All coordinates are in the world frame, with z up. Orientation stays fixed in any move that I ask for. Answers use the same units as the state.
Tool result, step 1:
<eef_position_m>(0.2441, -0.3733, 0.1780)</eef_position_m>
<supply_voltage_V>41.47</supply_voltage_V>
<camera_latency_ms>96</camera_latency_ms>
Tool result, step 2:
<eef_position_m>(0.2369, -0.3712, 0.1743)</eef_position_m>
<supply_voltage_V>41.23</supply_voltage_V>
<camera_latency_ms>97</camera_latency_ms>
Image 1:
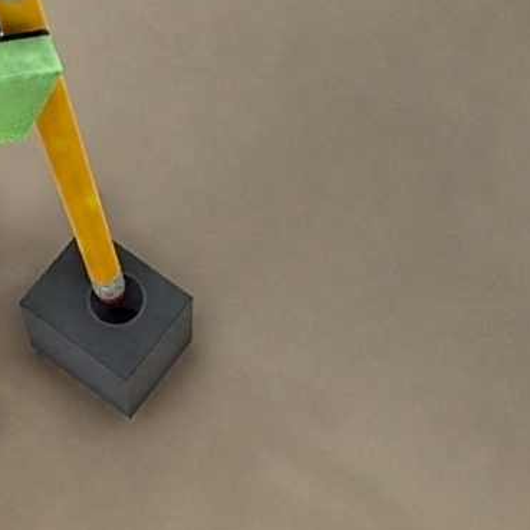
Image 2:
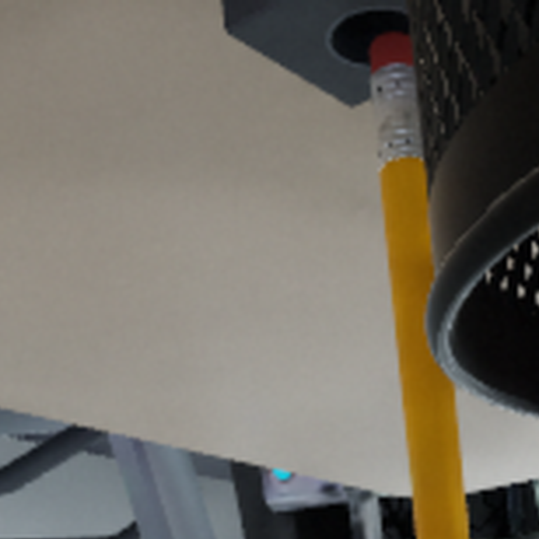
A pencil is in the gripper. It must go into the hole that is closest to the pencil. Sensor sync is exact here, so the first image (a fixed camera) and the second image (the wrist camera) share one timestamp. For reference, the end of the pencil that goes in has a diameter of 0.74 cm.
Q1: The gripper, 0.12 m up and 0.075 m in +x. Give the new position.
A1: (0.3119, -0.3712, 0.2943)
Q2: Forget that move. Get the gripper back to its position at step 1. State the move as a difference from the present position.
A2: (0.0072, -0.0021, 0.0037)
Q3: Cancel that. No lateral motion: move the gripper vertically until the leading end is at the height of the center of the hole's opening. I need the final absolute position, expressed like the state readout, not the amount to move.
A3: (0.2369, -0.3712, 0.1728)
